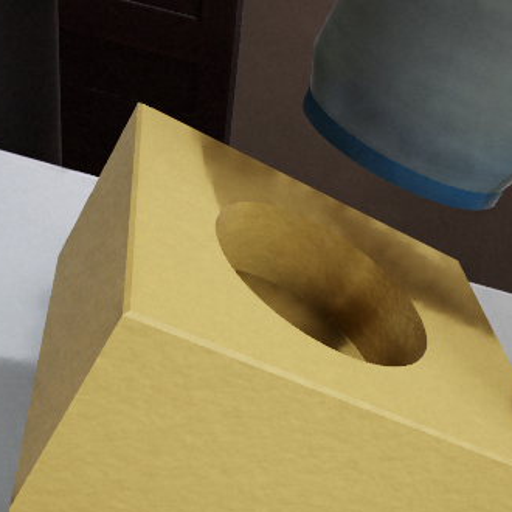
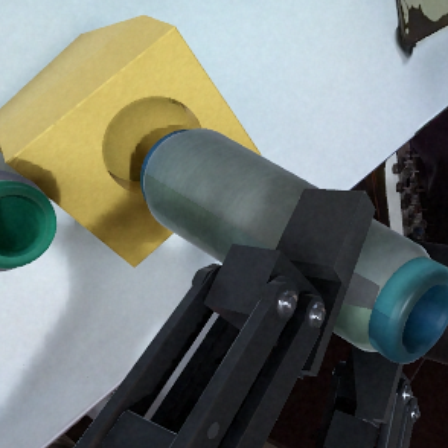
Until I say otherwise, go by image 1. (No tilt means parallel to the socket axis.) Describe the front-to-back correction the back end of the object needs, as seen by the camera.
Leaning away from the camera
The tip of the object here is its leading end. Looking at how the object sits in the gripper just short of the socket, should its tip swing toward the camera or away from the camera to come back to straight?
Its tip should swing 3.2° toward the camera.
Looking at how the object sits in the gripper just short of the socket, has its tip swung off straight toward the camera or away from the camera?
Its tip has swung 3.2° away from the camera.
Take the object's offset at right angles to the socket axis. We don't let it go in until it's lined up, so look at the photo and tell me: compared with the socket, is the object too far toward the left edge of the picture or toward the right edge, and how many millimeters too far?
Toward the left edge, 2.0 mm
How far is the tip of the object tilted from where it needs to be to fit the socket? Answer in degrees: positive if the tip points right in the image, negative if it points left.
+6.4°
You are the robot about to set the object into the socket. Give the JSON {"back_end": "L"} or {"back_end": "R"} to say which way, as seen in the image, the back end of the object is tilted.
{"back_end": "L"}
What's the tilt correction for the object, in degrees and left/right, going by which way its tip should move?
6.4° left
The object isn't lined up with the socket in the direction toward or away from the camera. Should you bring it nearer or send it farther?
Nearer
